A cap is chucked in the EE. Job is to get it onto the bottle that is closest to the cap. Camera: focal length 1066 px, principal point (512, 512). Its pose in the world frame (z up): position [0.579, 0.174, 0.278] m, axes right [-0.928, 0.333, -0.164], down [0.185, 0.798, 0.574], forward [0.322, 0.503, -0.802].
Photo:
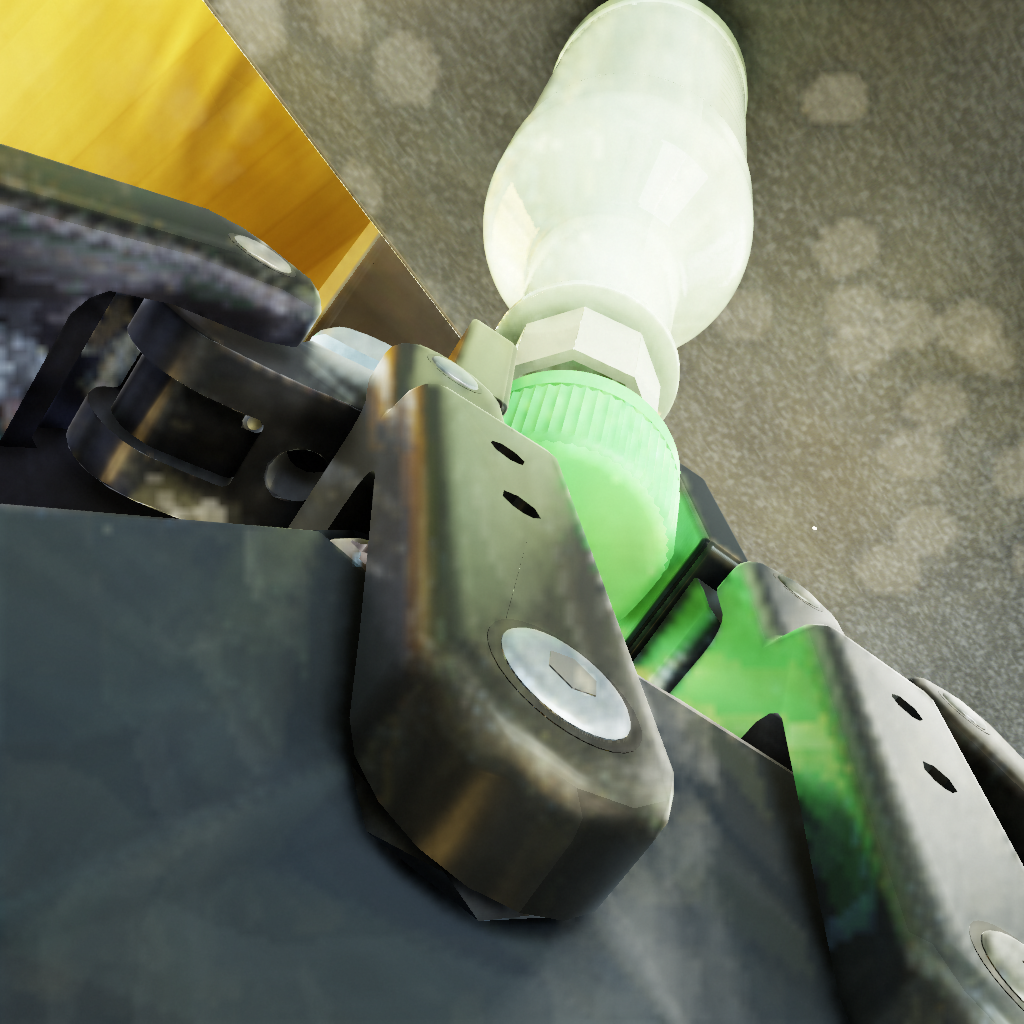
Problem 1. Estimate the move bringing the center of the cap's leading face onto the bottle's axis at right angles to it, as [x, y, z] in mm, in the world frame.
[0.9, -0.5, 0.0]

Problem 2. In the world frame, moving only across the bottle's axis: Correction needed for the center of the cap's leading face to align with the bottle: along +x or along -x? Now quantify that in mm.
1 mm +x

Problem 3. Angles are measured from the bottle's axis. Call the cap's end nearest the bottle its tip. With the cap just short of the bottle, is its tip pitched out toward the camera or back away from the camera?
Back away from the camera

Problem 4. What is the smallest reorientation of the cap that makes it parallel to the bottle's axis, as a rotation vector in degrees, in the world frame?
[-3, 0, 0]

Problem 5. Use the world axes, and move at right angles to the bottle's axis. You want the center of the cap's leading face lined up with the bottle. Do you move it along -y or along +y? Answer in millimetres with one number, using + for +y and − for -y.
0

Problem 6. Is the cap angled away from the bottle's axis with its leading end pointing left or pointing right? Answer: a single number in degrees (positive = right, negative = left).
0.8

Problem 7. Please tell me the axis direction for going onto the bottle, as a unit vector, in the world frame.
[0.00, 0.00, -1.00]
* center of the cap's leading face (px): (568, 470)
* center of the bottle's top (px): (569, 425)
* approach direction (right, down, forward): [0.16, -0.57, 0.80]
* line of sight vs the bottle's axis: 31.4°
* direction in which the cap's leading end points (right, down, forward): [0.17, -0.54, 0.83]
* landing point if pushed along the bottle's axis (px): (577, 427)
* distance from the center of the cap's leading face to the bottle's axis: 1 mm
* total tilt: 2.6°
